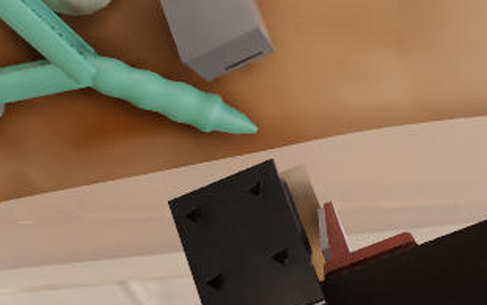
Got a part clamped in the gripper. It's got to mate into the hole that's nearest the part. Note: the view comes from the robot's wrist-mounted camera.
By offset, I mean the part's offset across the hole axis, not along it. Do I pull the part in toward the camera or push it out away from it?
Pull it in toward the camera, 3.4 mm.
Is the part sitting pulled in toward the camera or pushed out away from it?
Pushed out away from the camera, 3.4 mm.
